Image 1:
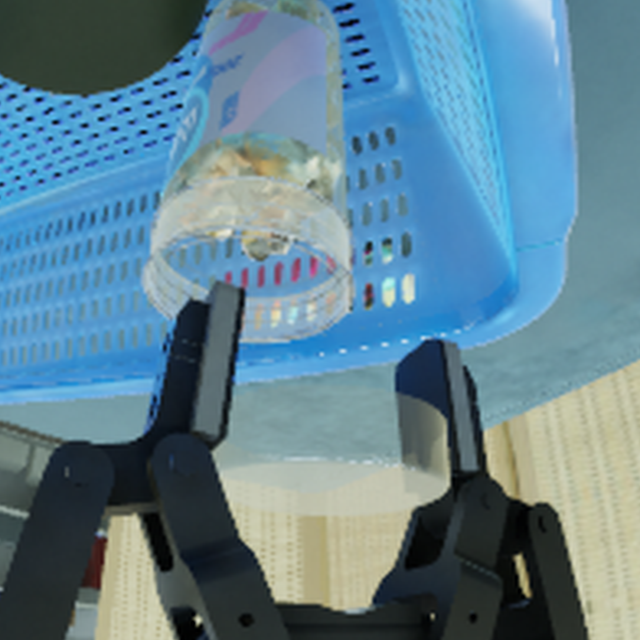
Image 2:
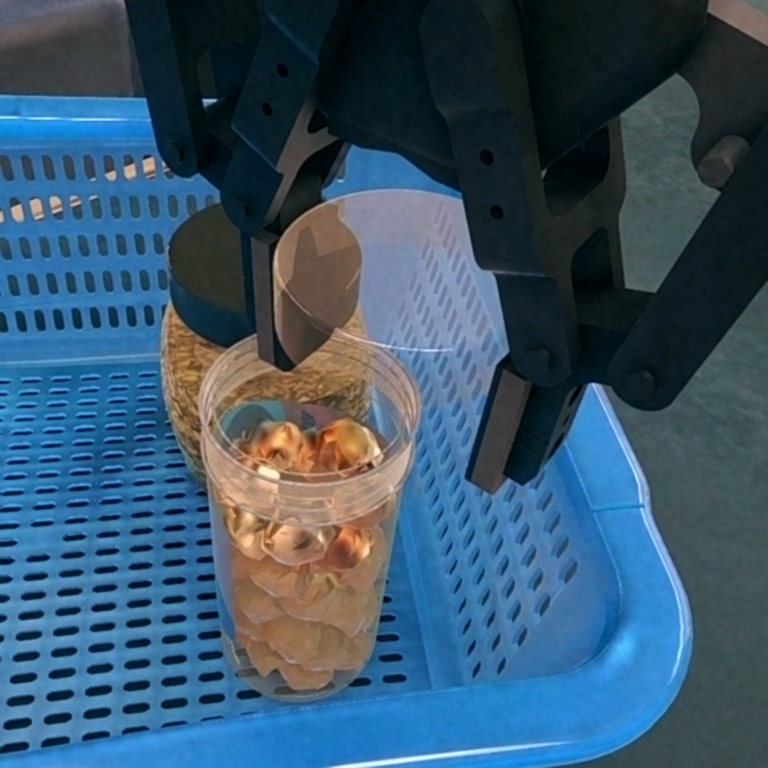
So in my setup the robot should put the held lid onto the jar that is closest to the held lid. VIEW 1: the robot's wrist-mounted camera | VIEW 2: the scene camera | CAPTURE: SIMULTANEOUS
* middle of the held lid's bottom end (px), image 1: (327, 431)
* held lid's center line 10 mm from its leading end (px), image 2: (406, 279)
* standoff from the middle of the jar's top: 35 mm
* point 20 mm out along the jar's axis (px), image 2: (314, 338)
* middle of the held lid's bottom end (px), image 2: (403, 316)
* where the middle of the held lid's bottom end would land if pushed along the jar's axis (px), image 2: (387, 425)
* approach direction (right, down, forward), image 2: [-0.09, 0.70, 0.71]
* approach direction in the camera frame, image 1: [-0.02, -0.80, 0.61]
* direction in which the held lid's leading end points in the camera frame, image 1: [0.02, -0.79, 0.61]

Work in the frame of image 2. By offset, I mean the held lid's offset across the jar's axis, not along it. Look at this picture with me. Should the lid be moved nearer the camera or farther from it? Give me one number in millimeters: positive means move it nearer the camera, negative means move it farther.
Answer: -7 mm
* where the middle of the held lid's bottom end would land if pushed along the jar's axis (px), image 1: (325, 303)
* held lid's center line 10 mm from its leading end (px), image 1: (326, 472)

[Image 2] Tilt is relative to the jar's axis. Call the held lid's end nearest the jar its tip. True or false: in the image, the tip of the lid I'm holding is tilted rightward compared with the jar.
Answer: True

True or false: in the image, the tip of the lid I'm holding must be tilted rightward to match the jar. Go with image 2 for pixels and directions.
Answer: False
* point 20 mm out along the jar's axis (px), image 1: (242, 365)
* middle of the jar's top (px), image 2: (311, 398)
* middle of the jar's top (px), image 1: (247, 294)
